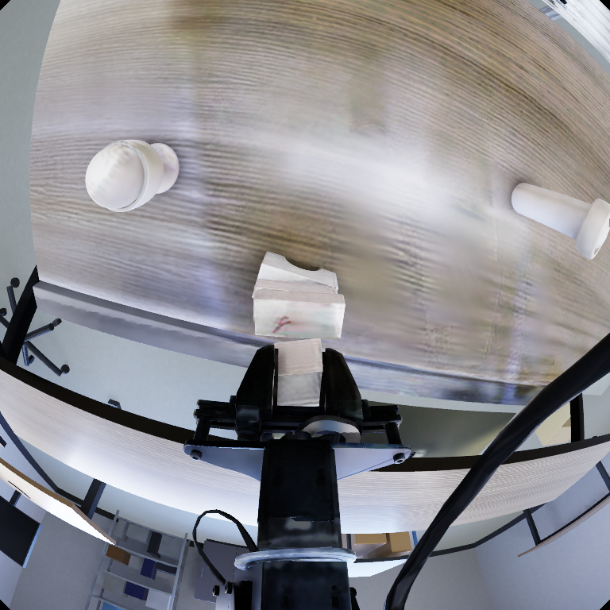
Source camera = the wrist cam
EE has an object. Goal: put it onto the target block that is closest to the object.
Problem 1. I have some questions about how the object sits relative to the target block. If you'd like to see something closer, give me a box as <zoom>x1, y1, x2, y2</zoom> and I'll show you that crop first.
<zoom>220, 280, 380, 440</zoom>
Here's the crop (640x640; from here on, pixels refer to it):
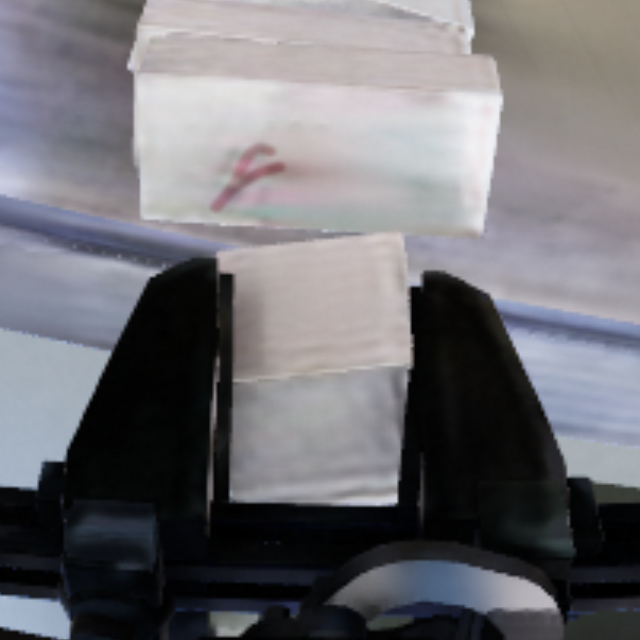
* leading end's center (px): (320, 309)
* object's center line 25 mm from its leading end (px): (320, 425)
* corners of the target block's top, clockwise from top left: (134, 74), (504, 95), (482, 241), (139, 221)
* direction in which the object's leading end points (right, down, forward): [-0.01, -0.51, 0.86]
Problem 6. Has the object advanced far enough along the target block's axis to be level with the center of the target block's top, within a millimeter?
no
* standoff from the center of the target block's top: 22.6 mm
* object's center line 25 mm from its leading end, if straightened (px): (314, 422)
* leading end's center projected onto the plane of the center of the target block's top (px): (325, 226)
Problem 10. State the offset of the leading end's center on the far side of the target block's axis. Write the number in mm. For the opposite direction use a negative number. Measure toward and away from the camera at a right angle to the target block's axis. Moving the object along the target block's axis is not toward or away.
13.0
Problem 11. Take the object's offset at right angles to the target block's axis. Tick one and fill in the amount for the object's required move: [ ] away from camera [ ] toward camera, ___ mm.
Toward camera, 13.0 mm
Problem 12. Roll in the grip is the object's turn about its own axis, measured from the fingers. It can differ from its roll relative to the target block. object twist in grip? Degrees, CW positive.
-11°
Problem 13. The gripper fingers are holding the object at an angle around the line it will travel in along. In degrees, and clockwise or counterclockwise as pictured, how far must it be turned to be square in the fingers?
11 degrees, clockwise
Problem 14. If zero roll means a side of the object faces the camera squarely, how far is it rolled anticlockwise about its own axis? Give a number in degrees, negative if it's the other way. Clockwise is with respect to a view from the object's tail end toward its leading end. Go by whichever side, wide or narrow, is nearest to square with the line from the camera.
9
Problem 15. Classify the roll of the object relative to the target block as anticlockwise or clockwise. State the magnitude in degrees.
anticlockwise, 11 degrees
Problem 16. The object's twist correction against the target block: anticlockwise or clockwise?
The twist correction is clockwise.
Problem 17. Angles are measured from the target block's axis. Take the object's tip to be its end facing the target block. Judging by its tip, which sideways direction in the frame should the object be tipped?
Right
